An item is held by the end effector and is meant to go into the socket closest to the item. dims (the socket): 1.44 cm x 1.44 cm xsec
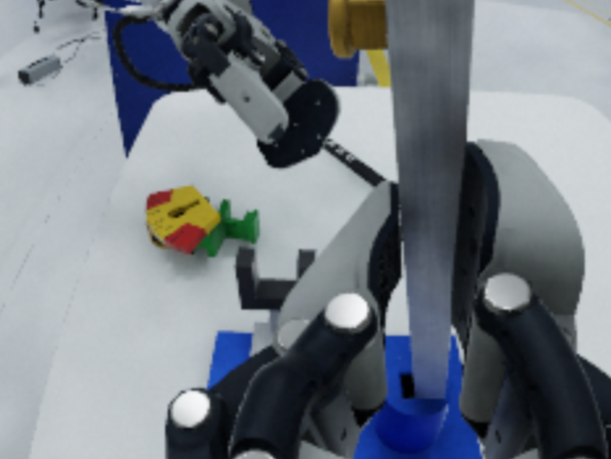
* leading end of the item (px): [430, 384]
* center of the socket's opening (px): [416, 384]
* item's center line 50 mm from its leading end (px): [430, 344]
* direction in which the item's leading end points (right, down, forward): [0.02, 0.62, 0.78]
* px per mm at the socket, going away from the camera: 1.7
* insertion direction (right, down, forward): [-0.13, 0.80, 0.58]
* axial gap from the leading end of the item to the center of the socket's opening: 4.4 mm
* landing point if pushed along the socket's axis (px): [429, 390]
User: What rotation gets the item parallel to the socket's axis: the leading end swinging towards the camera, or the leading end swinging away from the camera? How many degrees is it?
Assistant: towards, 17°
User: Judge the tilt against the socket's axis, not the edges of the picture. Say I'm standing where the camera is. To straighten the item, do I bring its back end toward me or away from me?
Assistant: Away
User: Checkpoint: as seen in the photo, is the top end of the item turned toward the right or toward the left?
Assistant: left
